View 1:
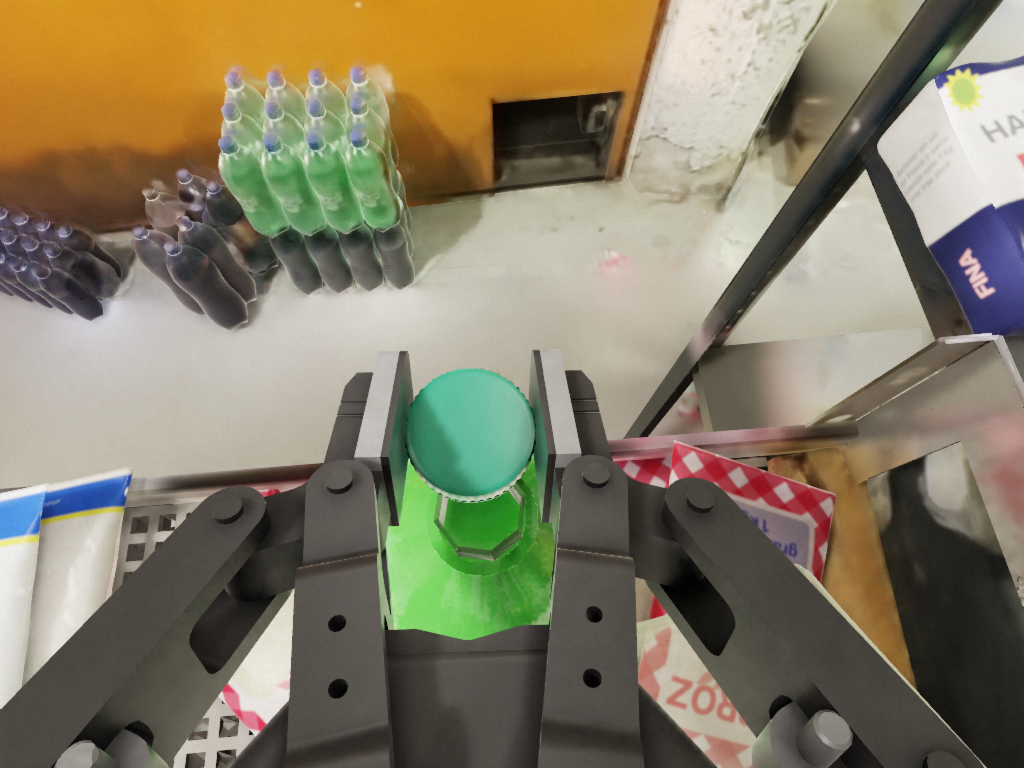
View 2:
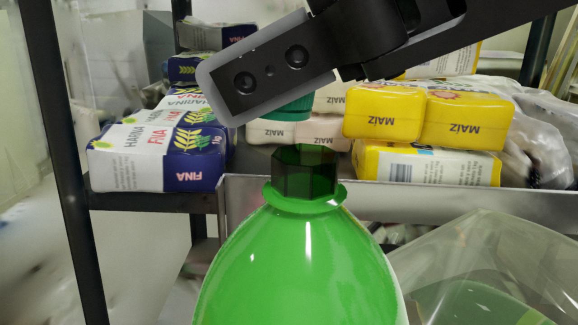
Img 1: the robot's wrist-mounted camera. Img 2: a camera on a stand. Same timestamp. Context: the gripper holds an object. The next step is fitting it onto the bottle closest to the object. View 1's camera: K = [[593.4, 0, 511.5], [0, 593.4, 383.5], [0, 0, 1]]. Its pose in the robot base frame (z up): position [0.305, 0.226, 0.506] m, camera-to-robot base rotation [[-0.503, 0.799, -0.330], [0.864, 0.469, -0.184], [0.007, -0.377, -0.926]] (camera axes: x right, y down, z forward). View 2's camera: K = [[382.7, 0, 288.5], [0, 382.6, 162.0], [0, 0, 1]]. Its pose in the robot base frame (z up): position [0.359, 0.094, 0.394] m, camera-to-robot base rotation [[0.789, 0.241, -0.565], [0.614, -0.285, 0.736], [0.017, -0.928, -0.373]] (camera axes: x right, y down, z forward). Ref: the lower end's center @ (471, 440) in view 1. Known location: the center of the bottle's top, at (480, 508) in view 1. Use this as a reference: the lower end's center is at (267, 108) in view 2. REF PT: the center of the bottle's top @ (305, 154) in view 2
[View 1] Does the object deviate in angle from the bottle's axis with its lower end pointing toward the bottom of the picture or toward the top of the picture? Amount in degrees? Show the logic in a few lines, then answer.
Lower end at (471, 440)
10 mm back along its center line: (470, 434)
If it were straight, that would be at (469, 428)
The difference has a component of 6.1 px toward the bottom of the picture
At about 4.0 px/mm, that's 6.1 / 4.0 = 1.5 mm
Its top leans asin(1.5 / 10) = 9° that way, so its lower end points toward the top of the picture
Final answer: 9° up

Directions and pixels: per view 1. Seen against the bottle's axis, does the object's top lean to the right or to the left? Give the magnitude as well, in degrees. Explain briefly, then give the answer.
Lower end at (471, 440)
10 mm back along its center line: (470, 434)
If it were straight, that would be at (469, 428)
The difference has a component of 1.8 px to the right
At about 4.18 px/mm, that's 1.8 / 4.18 = 0.4 mm
Its top leans asin(0.4 / 10) = 2° that way, so its lower end points to the left
Final answer: 2° right

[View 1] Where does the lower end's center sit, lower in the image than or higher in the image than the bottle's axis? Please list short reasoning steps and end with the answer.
Lower end at (471, 440), bottle at (480, 508)
Gap along the axis ≈ 17.2 mm
Pushed straight on, it lands at (475, 457)
Its miss has a component of 50.5 px toward the top of the picture
Scale that way ≈ 3.56 px/mm
Offset = 50.5 / 3.56 = 14.2 mm
Final answer: higher
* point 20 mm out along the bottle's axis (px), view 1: (476, 493)
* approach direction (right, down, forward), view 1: [-0.01, 0.38, 0.93]
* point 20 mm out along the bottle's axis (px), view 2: (307, 101)
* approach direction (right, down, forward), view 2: [-0.02, 0.93, 0.37]
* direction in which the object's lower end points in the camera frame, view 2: [-0.17, 0.92, 0.35]
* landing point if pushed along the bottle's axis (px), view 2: (267, 153)

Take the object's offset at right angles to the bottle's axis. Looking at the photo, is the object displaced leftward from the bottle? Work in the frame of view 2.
Yes

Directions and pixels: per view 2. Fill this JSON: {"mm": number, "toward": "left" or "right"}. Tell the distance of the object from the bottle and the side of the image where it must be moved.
{"mm": 14.3, "toward": "right"}

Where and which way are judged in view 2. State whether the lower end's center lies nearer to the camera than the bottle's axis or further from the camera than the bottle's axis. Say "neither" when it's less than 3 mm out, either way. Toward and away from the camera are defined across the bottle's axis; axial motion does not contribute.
neither
